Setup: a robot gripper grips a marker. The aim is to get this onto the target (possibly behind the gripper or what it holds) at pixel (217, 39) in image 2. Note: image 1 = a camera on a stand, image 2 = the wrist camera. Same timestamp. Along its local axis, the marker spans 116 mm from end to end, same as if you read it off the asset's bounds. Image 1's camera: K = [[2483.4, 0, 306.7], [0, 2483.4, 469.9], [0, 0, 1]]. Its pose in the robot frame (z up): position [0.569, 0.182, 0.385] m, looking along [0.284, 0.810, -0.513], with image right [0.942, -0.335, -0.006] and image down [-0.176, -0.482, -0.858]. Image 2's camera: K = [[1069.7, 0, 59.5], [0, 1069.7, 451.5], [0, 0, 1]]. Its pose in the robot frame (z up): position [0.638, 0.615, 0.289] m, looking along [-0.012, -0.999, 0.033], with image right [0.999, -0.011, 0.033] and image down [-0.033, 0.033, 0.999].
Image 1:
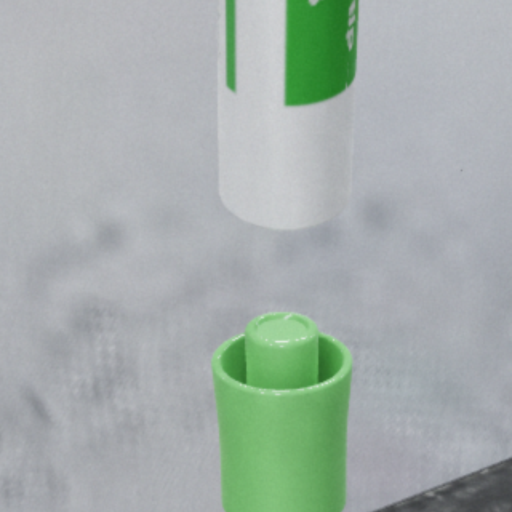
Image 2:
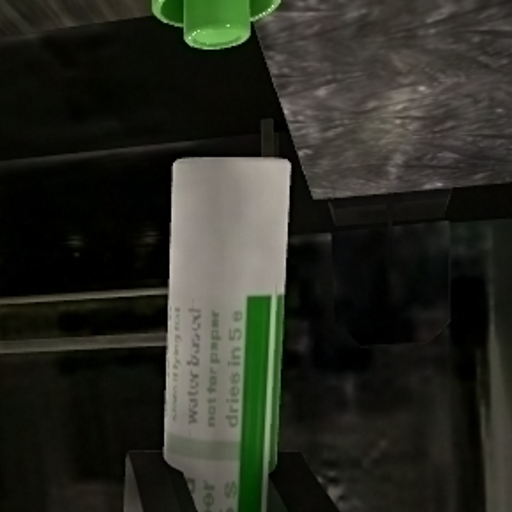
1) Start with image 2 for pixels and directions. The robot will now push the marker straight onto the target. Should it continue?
No. Swing the marker's back end 3.9° right and 10.3° closer to the camera, pivoting on its leading end. Shift the marker 1.6 mm left and 1.7 mm farther from the camera. Then push it straight on.
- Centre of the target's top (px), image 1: (281, 326)
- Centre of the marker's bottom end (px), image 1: (284, 194)
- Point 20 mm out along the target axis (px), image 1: (279, 187)
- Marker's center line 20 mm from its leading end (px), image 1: (287, 61)
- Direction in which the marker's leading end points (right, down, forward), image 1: [-0.02, 0.75, 0.67]
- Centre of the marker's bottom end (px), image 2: (231, 159)
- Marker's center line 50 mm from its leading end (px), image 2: (218, 492)
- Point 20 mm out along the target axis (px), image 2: (221, 176)
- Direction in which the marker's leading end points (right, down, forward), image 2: [0.01, -0.98, -0.22]
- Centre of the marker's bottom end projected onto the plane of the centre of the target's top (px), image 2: (228, 34)
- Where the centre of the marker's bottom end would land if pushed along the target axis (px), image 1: (286, 319)
